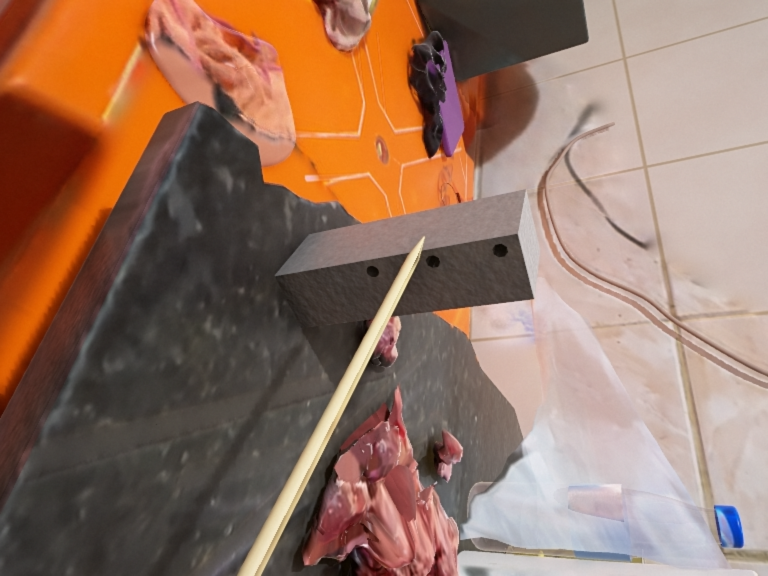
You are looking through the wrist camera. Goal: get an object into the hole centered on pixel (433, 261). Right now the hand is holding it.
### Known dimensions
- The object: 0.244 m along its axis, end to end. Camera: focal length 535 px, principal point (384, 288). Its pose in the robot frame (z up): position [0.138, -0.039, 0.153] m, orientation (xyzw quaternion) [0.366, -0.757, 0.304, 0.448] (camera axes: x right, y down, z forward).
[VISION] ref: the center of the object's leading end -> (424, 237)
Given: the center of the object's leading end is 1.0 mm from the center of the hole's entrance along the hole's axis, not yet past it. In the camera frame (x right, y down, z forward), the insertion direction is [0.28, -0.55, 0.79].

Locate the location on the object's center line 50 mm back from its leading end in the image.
(383, 314)
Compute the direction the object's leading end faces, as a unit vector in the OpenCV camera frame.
[0.33, -0.60, 0.73]
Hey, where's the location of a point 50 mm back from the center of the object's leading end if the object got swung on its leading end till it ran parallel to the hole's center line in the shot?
(390, 307)
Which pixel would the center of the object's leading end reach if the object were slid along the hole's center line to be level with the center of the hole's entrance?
(424, 235)
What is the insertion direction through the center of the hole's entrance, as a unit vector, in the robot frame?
[0.00, -1.00, 0.00]
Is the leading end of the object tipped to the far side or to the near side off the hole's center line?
near side
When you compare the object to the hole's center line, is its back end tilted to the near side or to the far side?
far side
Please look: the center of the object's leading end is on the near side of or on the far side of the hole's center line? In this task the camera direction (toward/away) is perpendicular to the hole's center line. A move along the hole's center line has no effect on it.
near side
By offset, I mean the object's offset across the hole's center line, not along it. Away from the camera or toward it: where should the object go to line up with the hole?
Away from it
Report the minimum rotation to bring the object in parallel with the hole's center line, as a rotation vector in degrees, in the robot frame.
[4, 0, -3]
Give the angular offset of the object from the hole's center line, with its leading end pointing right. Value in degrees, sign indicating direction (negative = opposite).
1
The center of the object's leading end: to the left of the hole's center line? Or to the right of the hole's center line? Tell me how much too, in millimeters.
left, 7.5 mm
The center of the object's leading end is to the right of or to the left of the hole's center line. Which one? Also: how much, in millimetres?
left, 7.5 mm
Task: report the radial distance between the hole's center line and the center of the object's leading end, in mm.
12.5 mm
